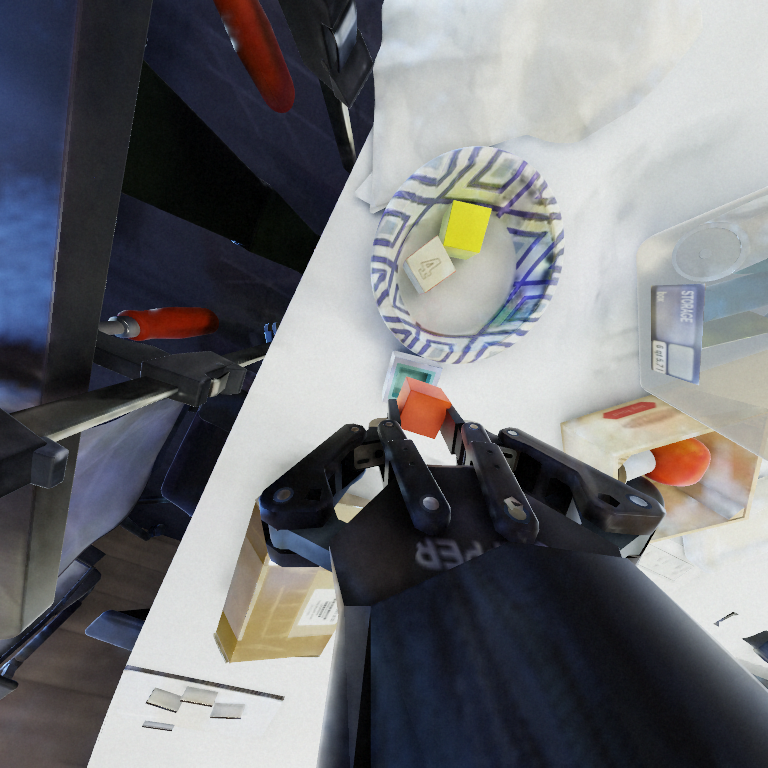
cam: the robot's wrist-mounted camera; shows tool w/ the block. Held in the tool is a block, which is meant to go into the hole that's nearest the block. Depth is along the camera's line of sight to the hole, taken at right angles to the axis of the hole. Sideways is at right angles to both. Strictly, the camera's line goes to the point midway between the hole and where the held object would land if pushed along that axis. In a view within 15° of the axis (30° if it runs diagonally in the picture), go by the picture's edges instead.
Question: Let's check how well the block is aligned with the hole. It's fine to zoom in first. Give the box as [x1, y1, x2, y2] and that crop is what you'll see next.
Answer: [360, 330, 460, 430]
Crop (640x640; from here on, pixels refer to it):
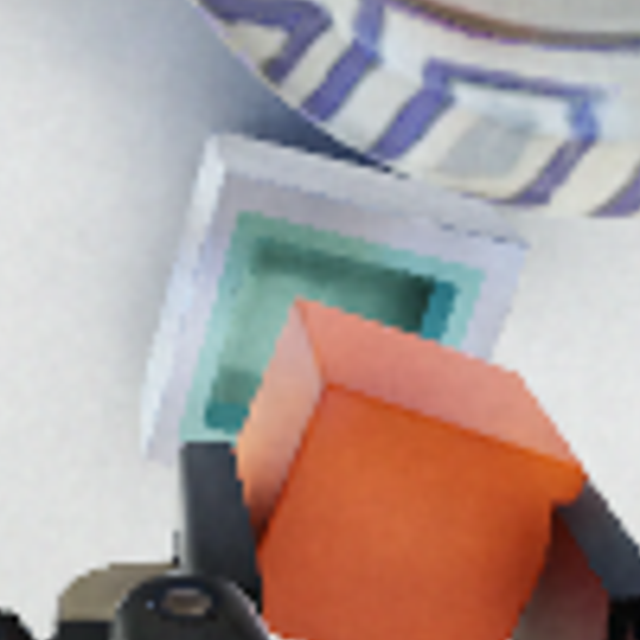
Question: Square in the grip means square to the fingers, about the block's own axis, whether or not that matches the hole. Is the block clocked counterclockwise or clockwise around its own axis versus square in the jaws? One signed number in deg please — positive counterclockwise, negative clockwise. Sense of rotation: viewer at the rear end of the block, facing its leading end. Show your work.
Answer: Across its leading end, its midline runs from (252, 400) to (474, 473)
Square in the fingers, that would run from (245, 434) to (483, 441)
So it's rolled about 17° clockwise
So: -17
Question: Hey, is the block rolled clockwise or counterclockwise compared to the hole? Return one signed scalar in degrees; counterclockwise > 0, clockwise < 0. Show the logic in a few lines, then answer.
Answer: Across its leading end, its midline runs from (252, 400) to (474, 473)
Matched to the hole, that would run from (249, 410) to (477, 464)
So it's rolled about 5° clockwise
So: -5
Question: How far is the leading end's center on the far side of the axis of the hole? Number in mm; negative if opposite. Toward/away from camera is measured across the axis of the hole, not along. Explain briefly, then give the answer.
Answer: Leading end at (364, 437), hole at (328, 356)
Gap along the axis ≈ 32.0 mm
Pushed straight in, it lands at (331, 354)
Its miss has a component of 0.4 px closer to the camera
Scale that way ≈ 6.42 px/mm
Offset = 0.4 / 6.42 = 0.1 mm
So: -0.1
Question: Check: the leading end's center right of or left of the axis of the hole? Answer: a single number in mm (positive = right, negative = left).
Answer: 0.6
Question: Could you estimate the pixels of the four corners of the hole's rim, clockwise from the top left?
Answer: (254, 234), (459, 284), (397, 471), (200, 426)
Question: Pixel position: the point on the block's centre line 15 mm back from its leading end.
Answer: (383, 487)
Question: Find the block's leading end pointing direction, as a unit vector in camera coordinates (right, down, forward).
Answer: [-0.01, -0.32, 0.95]
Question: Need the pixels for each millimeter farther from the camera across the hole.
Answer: 6.4
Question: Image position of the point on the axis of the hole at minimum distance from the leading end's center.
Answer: (360, 439)
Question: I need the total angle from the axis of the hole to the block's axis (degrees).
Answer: 0
